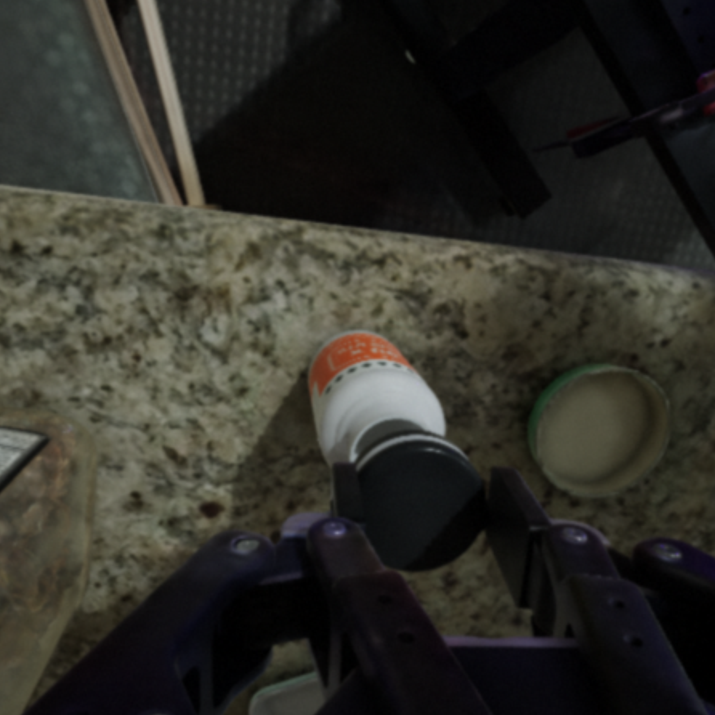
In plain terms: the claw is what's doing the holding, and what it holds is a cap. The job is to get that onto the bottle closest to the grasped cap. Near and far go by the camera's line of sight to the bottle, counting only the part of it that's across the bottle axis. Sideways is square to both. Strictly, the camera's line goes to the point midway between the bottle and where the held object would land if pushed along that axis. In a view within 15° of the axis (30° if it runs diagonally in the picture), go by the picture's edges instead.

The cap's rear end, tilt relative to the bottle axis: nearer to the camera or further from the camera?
nearer
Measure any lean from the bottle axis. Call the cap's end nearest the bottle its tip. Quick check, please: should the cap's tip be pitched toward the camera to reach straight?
Yes
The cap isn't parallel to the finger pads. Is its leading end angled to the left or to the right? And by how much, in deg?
left, 1°
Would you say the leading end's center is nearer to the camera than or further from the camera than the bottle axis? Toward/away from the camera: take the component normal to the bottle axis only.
nearer
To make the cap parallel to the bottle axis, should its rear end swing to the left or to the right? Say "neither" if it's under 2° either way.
neither
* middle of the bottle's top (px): (394, 457)
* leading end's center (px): (409, 491)
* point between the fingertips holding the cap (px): (416, 494)
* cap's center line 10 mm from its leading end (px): (415, 505)
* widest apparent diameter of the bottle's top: 90 px
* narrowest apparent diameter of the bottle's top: 80 px
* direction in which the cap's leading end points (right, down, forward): [-0.03, -0.23, 0.97]
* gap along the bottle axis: 28.8 mm
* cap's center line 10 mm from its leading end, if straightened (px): (417, 507)
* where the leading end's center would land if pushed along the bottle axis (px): (391, 453)
